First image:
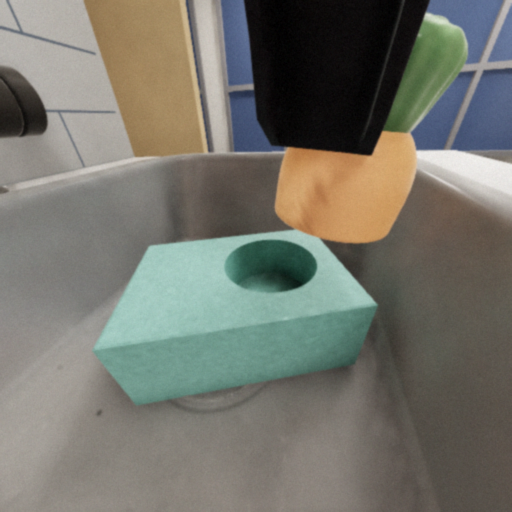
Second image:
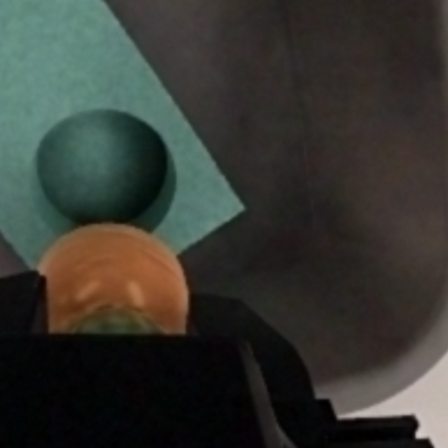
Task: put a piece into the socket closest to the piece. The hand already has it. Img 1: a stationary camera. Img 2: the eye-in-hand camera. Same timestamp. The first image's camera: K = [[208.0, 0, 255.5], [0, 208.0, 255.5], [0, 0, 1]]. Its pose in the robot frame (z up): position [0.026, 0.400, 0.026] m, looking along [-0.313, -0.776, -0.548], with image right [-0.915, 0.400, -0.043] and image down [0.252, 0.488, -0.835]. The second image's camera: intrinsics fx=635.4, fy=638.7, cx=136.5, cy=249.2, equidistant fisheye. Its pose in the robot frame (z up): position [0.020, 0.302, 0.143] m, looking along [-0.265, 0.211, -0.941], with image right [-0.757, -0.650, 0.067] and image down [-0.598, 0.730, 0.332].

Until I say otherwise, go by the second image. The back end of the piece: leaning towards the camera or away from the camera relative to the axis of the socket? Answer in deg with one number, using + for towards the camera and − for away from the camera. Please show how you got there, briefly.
If it were straight, the piece would be seen about 23° from end-on
It's seen about 31° from end-on
Its back end leans 31 - 23 = 8° away from the camera, so its leading end points towards the camera
Answer: -8
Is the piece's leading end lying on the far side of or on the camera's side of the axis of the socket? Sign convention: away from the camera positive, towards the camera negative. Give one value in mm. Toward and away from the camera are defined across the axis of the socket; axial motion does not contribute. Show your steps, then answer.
The second image: leading end at x=109, y=289, socket at x=102, y=181
The first image: leading end at x=328, y=214, socket at x=269, y=261
Let g be the gap along the axis, d the offset away from the second image's camera, and s the offset to the right in the second image
s ≈ -0.2 mm
In the second image it looks 26.7 mm out along the axis: 0.23 g + 0.97 d = 26.7
In the first image it looks 16.0 mm out along the axis: 0.82 g - 0.2 d + 0.54 s = 16.0
Solving: g = 24.9 mm, d = 21.6 mm
Answer: 21.6
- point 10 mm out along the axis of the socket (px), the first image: x=269, y=241
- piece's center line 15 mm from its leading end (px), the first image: x=342, y=169
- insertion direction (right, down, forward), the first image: [0.04, 0.84, 0.55]
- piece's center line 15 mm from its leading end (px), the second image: x=111, y=323
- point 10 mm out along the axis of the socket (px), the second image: x=103, y=190
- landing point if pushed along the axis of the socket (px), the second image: x=106, y=255
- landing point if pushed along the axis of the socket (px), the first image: x=319, y=271
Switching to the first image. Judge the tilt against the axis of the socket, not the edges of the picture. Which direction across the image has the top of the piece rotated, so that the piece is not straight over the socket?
Right
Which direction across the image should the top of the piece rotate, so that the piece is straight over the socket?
Left
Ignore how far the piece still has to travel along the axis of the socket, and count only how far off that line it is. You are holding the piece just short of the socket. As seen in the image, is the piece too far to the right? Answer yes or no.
Yes
